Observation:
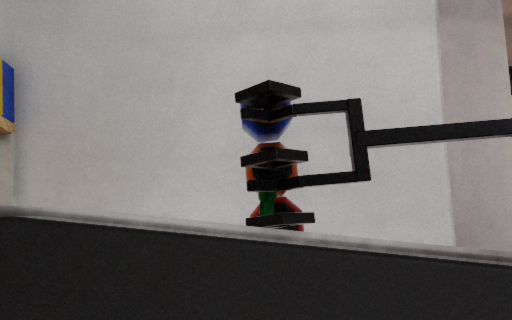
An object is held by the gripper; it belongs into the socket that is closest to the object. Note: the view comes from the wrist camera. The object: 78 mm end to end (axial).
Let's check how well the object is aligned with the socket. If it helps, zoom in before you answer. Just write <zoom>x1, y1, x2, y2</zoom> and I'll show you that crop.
<zoom>240, 150, 350, 260</zoom>
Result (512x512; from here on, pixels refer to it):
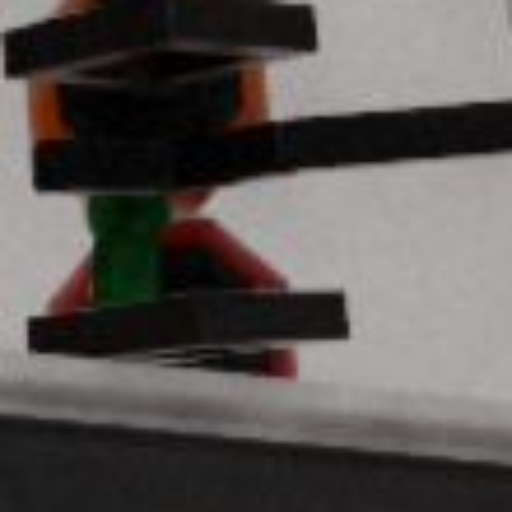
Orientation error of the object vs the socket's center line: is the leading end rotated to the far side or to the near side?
near side
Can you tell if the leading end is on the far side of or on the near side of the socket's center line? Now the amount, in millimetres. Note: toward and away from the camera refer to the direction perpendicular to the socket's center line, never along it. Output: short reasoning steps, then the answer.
Leading end at (131, 167), socket at (162, 65)
Gap along the axis ≈ 5.5 mm
Pushed straight in, it lands at (123, 80)
Its miss has a component of 11.4 px to the far side
Scale that way ≈ 2.49 px/mm
Offset = 11.4 / 2.49 = 4.6 mm
Final answer: 4.6 mm to the far side
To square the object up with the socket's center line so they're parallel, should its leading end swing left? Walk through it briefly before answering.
Leading end at (131, 167)
10 mm back along its center line: (120, 329)
If it were straight, that would be at (146, 330)
The difference has a component of 26.5 px left
At about 16.31 px/mm, that's 26.5 / 16.31 = 1.6 mm
Its rear end leans asin(1.6 / 10) = 9° that way, so its leading end points right
Final answer: yes
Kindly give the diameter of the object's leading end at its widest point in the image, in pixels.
78
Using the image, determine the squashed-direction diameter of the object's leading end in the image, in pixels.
4
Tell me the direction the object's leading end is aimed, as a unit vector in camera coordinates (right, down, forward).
[0.07, -1.00, 0.00]
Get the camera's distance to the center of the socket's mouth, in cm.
14.4 cm
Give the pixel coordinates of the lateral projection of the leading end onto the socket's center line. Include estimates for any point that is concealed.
(170, 155)
